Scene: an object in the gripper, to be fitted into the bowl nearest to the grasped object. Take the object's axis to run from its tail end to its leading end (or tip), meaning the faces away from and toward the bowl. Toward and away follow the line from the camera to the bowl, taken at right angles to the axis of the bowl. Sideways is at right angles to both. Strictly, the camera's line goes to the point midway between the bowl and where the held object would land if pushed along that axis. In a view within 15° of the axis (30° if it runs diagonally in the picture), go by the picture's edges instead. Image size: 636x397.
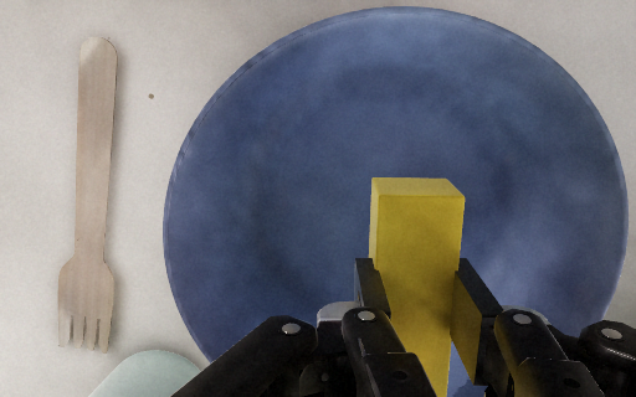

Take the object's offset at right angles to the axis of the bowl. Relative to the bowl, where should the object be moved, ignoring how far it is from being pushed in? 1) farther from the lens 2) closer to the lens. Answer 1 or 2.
2
